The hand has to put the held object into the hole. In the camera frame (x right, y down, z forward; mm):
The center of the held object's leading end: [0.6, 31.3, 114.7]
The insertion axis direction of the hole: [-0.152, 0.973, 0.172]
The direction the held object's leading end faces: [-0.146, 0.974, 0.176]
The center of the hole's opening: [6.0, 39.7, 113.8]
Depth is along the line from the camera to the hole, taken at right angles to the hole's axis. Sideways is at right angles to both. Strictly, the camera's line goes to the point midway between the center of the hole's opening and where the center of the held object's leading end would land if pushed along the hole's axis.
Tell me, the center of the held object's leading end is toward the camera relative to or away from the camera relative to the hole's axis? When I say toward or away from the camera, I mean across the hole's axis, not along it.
away

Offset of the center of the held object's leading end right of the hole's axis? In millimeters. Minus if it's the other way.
-7

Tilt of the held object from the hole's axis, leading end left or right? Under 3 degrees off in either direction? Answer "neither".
neither
